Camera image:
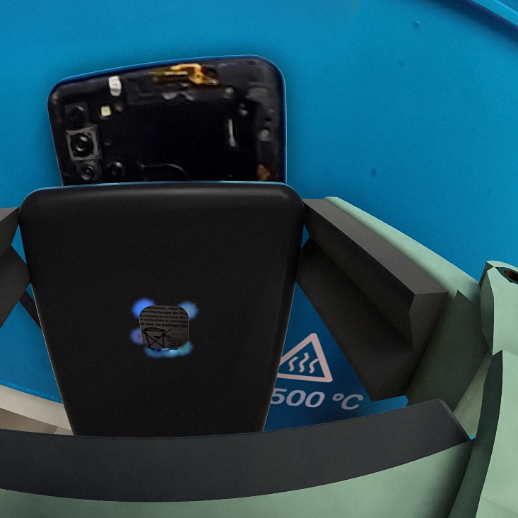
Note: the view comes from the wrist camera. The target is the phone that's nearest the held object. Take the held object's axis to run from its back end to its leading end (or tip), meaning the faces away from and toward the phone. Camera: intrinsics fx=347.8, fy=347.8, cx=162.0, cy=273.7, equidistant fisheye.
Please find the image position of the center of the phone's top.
(177, 296)

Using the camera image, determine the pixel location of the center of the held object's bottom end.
(167, 414)

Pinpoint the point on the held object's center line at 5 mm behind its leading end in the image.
(167, 425)

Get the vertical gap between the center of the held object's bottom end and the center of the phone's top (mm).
33

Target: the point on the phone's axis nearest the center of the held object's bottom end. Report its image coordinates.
(157, 360)

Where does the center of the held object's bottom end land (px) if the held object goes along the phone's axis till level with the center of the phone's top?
(183, 351)

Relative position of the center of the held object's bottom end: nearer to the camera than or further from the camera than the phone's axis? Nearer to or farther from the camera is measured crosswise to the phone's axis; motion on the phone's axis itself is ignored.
further

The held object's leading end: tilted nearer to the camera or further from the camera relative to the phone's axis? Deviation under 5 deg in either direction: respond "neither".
further

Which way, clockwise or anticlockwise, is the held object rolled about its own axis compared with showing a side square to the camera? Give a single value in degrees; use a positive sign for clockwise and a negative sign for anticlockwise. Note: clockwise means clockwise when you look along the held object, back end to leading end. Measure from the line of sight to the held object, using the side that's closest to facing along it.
-1

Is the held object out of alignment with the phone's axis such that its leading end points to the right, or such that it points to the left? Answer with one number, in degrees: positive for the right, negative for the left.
-10

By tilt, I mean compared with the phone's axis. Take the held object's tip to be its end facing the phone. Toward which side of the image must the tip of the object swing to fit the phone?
Right

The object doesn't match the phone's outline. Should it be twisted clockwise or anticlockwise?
anticlockwise
